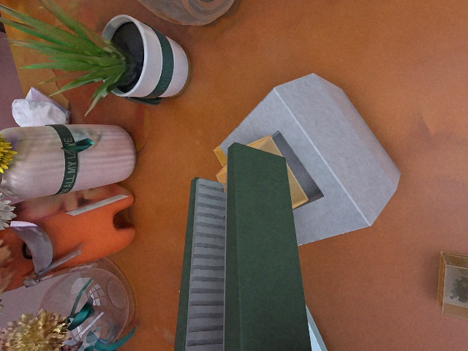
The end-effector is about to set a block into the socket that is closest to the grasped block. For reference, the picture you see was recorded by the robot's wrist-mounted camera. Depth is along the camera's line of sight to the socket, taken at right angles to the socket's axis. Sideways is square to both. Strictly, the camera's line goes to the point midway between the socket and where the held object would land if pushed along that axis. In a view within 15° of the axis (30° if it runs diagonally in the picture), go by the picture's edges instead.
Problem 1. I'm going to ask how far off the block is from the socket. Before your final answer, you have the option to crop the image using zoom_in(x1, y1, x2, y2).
zoom_in(200, 90, 380, 270)
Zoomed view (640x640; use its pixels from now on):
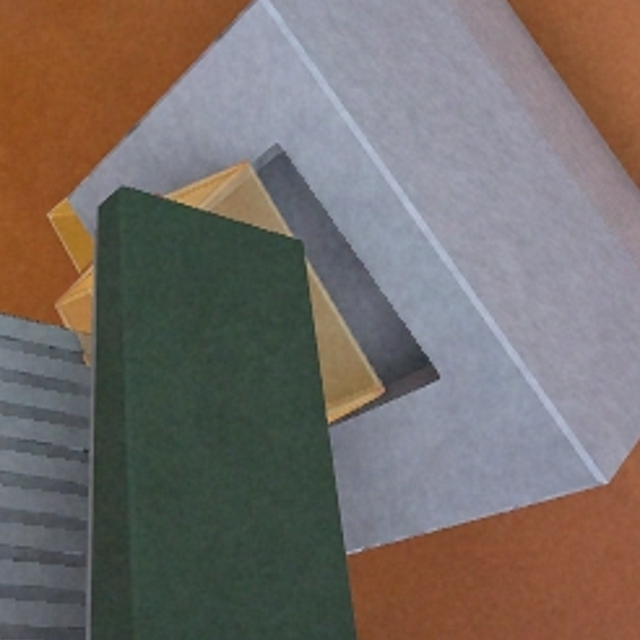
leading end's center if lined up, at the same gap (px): (261, 321)
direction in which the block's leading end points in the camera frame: [0.75, -0.27, 0.60]
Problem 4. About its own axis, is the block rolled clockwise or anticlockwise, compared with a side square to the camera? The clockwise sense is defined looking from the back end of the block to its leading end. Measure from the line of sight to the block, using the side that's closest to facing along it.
anticlockwise
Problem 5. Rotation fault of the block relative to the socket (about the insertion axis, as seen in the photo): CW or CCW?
CCW
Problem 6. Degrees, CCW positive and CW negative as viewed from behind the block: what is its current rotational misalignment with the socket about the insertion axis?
3°
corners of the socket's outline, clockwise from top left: (143, 254), (277, 141), (442, 378), (276, 451)
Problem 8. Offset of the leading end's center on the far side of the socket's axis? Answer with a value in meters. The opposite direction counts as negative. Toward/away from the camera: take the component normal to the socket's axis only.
0.002
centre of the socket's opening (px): (277, 310)
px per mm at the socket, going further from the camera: 5.6
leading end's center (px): (245, 323)
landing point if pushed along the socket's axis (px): (261, 312)
